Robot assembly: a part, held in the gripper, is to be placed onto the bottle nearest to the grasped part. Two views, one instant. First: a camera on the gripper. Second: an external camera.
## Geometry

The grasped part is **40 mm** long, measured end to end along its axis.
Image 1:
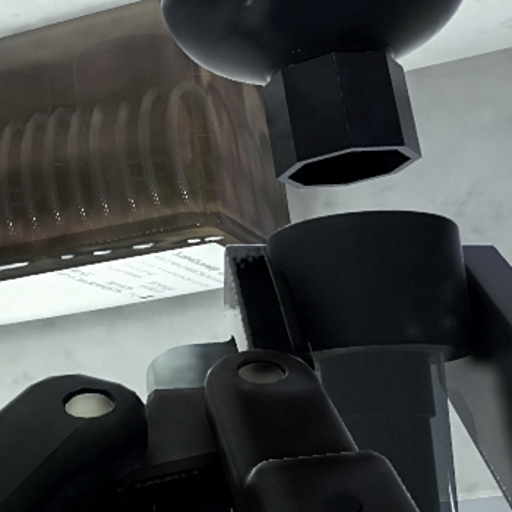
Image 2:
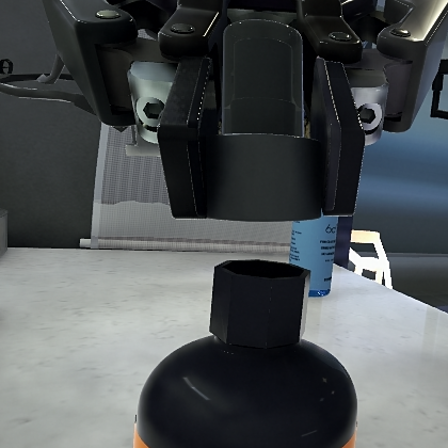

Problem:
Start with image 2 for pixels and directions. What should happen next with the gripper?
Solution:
Tilt the part's rear end 5° right, pivoting on its leading end. Move the part 0.0011 m right and 0.0045 m towards the camera. Then slide it straight on.
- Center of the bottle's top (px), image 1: (347, 168)
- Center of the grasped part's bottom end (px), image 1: (360, 233)
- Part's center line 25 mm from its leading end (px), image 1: (380, 419)
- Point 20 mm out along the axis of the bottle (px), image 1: (374, 305)
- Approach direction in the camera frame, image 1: [-0.11, -0.94, 0.32]
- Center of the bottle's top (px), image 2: (263, 268)
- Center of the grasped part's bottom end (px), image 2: (263, 217)
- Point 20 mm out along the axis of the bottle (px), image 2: (272, 176)
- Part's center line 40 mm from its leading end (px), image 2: (263, 32)
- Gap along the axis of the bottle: 0.0107 m
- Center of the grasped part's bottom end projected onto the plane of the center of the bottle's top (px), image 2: (259, 264)
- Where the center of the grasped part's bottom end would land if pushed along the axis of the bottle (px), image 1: (346, 160)
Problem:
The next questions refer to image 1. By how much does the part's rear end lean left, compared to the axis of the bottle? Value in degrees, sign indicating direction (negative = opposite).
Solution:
5
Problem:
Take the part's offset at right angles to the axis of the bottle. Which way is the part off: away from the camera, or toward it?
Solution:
toward
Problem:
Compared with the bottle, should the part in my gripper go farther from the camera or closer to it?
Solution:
It should go farther from the camera.
